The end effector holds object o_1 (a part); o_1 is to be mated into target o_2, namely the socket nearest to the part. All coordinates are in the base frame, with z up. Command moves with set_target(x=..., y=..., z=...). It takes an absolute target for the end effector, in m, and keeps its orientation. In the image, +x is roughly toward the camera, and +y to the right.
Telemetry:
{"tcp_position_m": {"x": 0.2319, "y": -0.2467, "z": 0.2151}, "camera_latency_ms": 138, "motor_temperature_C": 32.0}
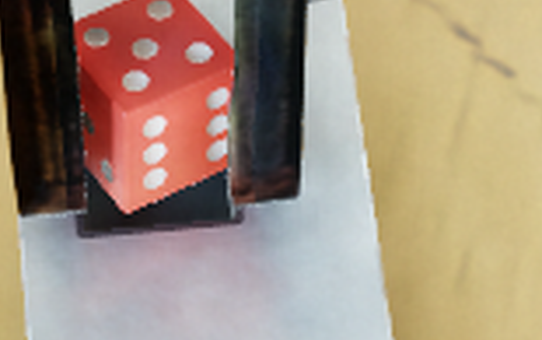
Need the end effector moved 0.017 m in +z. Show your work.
Now at {"x": 0.2319, "y": -0.2467, "z": 0.2151}
Move by {"x": 0.0000, "y": 0.0000, "z": 0.0170}
x: 0.2319 + 0.0000 = 0.2319
y: -0.2467 + 0.0000 = -0.2467
z: 0.2151 + 0.0170 = 0.2321
Final answer: set_target(x=0.2319, y=-0.2467, z=0.2321)
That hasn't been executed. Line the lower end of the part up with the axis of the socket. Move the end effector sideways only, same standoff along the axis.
set_target(x=0.2318, y=-0.2464, z=0.2151)
